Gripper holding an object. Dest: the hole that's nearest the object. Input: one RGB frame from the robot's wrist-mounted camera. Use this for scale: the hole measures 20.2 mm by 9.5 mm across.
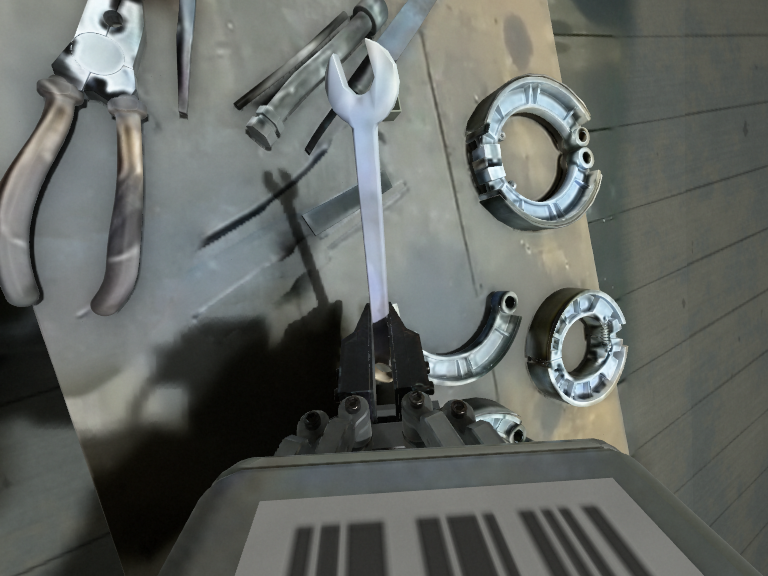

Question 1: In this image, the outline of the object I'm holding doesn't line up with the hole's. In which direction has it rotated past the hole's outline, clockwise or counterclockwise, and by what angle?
Clockwise, 17.8°.
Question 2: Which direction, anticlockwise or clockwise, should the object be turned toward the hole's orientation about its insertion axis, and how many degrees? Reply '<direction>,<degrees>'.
anticlockwise,17.8
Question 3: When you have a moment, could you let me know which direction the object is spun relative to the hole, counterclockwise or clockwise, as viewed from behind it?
Clockwise
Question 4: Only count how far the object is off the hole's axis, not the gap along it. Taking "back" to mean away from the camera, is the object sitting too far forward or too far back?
too far back
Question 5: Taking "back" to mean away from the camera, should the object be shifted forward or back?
forward
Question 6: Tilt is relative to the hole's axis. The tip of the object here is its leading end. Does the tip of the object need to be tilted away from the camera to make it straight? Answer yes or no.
no
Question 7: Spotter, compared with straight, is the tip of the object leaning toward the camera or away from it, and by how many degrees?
Away from the camera, 9.2°
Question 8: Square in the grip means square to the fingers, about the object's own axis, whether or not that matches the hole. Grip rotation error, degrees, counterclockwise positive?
-17.5°
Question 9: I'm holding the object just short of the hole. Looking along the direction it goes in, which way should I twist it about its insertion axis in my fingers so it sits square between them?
Counterclockwise
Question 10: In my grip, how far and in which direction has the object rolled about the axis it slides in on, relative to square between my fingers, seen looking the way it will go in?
17.5° clockwise
